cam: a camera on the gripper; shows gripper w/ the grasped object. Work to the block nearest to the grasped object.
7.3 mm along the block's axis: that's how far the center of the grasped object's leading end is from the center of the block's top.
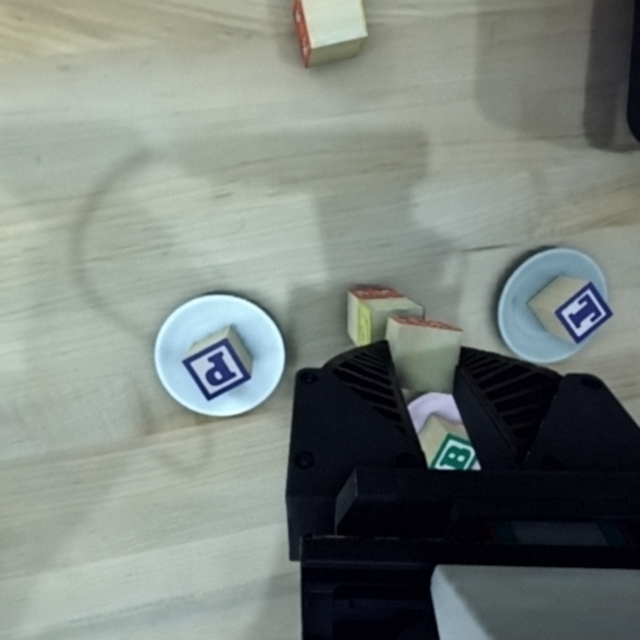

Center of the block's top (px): [397, 335]
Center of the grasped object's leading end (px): [412, 347]
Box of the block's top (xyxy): [370, 307, 425, 362]
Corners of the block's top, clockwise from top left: [370, 311], [425, 307], [423, 358], [370, 362]
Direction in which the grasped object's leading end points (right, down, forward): [0.01, -0.11, 0.99]
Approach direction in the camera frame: [-0.13, -0.24, 0.96]
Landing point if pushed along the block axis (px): [407, 343]
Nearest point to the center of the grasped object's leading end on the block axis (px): [401, 339]
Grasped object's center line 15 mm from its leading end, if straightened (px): [422, 356]

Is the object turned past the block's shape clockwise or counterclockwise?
clockwise

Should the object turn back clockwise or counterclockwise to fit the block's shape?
counterclockwise

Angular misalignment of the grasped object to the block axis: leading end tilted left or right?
Right

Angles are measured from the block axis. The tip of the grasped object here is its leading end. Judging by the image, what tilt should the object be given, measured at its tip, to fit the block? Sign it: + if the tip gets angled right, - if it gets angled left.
-7°

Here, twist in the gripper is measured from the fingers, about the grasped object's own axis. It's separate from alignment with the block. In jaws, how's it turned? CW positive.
+6°

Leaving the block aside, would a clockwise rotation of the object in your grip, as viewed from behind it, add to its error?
Yes

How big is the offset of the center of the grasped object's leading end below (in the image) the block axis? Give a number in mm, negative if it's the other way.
+5

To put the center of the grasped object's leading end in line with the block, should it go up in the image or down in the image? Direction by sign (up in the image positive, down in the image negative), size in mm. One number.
+5

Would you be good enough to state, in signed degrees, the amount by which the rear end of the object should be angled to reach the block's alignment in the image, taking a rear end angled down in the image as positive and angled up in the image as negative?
+7°

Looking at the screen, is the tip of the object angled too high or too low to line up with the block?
Too low
